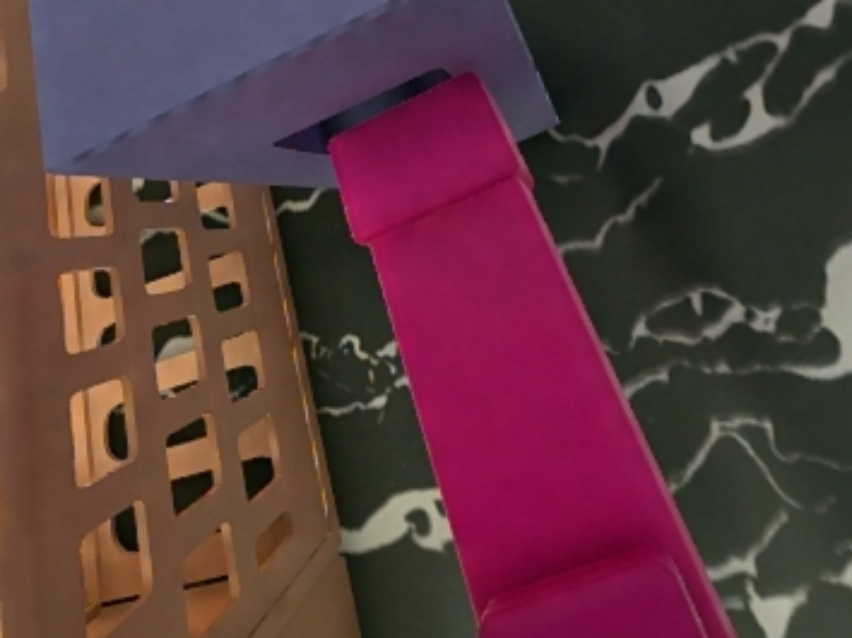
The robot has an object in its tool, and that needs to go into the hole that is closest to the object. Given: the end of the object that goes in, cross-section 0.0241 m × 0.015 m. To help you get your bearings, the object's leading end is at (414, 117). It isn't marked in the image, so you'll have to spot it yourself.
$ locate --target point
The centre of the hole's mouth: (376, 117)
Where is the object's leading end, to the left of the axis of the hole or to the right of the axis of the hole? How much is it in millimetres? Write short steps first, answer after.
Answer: Leading end at (414, 117), hole at (376, 117)
Gap along the axis ≈ 2.1 mm
Pushed straight in, it lands at (409, 105)
Its miss has a component of 35.0 px right
Scale that way ≈ 6.54 px/mm
Offset = 35.0 / 6.54 = 5.4 mm
Final answer: right, 5.4 mm

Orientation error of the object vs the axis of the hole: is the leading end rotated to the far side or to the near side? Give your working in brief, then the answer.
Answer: Leading end at (414, 117)
50 mm back along its center line: (562, 521)
If it were straight, that would be at (550, 495)
The difference has a component of 36.1 px to the near side
At about 4.41 px/mm, that's 36.1 / 4.41 = 8.2 mm
Its back end leans asin(8.2 / 50) = 9° that way, so its leading end points to the far side
Final answer: far side

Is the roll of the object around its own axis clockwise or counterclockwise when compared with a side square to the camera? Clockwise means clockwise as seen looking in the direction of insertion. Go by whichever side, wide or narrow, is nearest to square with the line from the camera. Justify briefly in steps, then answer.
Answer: Across its leading end, its midline runs from (346, 151) to (484, 83)
Square to the camera, that would run from (339, 145) to (487, 90)
So it's rolled about 13° counterclockwise
Final answer: counterclockwise
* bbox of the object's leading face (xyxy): [322, 63, 495, 161]
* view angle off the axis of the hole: 74 degrees
